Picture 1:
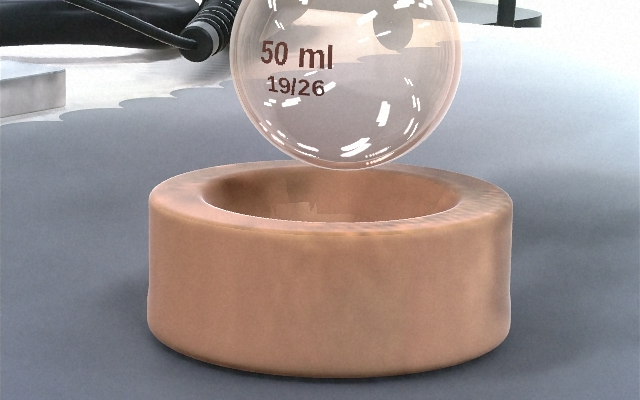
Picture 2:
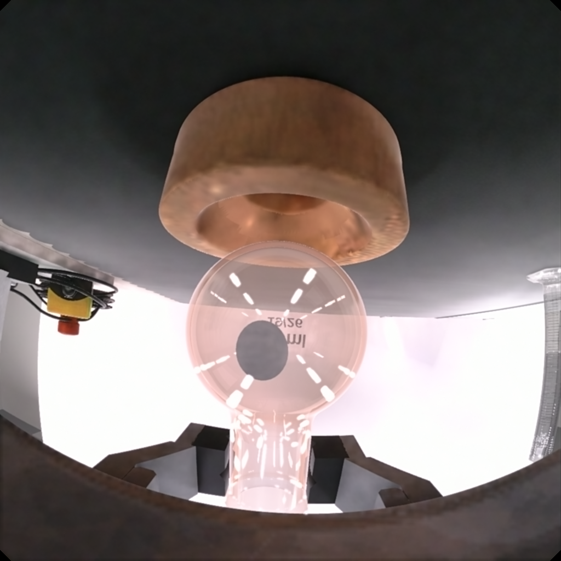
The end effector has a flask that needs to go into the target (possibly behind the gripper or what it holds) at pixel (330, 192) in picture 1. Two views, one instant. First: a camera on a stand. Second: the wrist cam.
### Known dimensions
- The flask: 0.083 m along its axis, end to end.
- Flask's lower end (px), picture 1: [345, 167]
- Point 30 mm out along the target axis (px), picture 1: [333, 55]
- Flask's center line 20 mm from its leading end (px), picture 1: [345, 78]
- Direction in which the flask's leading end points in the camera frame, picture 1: [0.00, 0.97, 0.24]
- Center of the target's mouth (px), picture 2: [282, 238]
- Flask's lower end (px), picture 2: [281, 245]
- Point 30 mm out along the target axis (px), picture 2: [276, 332]
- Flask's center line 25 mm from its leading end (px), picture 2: [276, 331]
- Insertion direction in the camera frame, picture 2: [0.06, -0.98, 0.19]
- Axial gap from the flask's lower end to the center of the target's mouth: 4.5 mm
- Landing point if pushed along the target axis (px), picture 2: [282, 231]
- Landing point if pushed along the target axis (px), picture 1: [344, 187]

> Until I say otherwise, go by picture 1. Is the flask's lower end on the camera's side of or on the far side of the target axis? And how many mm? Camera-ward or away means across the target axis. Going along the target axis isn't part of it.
5.5 mm to the far side

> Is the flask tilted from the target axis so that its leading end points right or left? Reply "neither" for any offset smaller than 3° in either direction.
neither

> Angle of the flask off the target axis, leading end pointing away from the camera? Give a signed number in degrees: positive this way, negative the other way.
2

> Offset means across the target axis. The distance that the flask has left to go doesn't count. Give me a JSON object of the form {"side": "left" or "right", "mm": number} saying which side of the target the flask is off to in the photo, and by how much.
{"side": "right", "mm": 3.0}
